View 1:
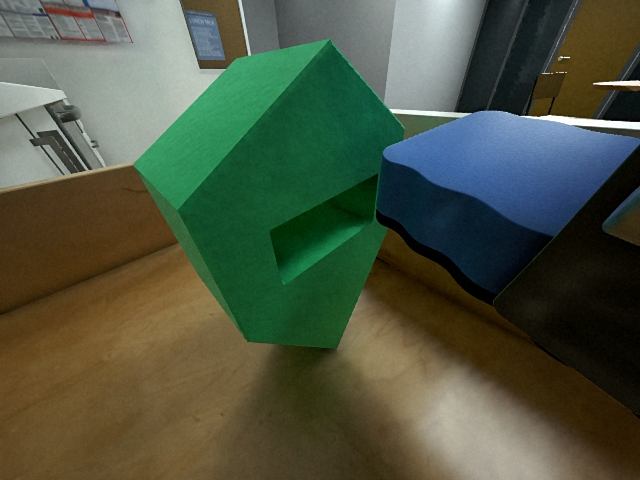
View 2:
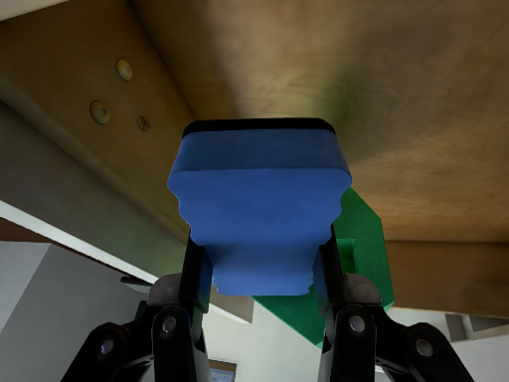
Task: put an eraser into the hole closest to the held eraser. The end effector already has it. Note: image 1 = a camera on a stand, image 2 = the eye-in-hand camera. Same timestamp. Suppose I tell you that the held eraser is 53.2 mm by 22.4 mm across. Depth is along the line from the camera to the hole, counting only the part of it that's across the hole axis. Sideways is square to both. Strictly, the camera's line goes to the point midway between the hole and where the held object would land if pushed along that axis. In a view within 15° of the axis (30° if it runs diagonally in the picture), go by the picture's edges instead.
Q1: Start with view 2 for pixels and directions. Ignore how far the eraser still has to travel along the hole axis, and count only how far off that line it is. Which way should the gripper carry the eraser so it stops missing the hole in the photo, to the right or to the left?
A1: It should carry it to the right.
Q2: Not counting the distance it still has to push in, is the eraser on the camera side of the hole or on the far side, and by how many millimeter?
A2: On the camera side, 1.8 mm.
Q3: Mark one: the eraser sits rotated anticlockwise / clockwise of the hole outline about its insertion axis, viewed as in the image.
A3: anticlockwise
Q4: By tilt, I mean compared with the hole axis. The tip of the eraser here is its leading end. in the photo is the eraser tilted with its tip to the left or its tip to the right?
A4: left
